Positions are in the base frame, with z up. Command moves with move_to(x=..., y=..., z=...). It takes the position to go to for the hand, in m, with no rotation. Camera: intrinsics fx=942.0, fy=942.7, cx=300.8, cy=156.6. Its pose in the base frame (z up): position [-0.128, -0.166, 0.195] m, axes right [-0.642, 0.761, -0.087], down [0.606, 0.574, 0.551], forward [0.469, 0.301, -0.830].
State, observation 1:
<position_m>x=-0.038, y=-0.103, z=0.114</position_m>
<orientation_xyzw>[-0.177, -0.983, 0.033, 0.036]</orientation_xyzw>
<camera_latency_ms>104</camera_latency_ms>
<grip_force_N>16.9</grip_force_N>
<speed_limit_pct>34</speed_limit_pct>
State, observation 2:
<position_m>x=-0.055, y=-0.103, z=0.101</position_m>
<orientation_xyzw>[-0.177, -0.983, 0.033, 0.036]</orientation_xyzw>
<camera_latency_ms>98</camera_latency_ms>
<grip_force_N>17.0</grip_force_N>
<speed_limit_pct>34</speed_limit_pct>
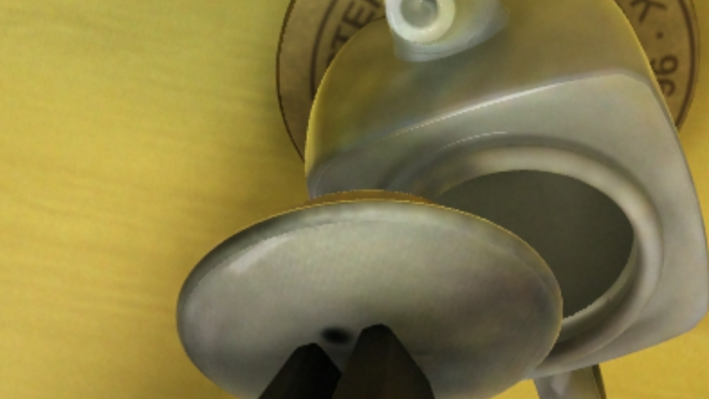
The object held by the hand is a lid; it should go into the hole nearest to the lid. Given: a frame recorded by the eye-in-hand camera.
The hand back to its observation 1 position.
move_to(x=-0.038, y=-0.103, z=0.114)

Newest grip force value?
17.0 N

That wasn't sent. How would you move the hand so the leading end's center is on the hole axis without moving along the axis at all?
move_to(x=-0.064, y=-0.077, z=0.101)
